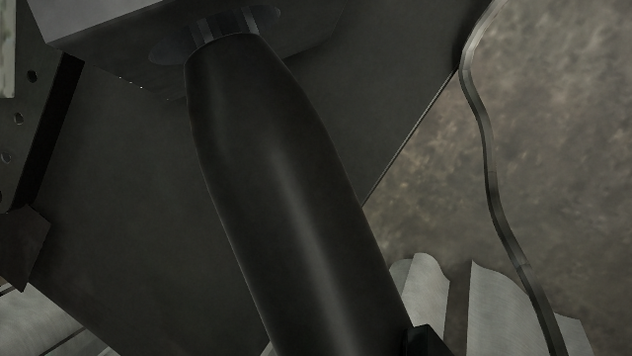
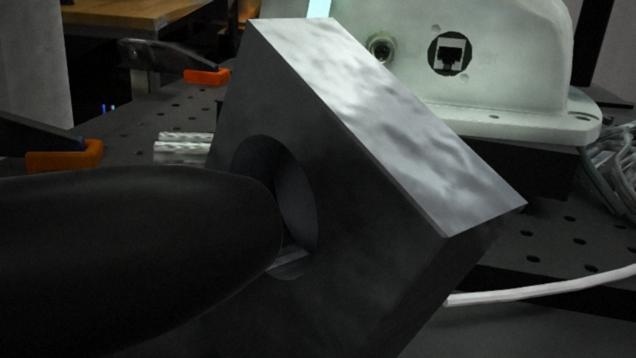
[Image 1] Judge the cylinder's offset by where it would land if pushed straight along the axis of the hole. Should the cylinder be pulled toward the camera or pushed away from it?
pulled
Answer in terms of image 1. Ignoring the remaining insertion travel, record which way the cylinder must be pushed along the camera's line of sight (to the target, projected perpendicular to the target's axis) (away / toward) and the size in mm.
Toward, 5 mm
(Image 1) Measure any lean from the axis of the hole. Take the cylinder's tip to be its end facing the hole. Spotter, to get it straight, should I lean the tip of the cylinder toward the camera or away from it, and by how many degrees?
Toward the camera, 7°
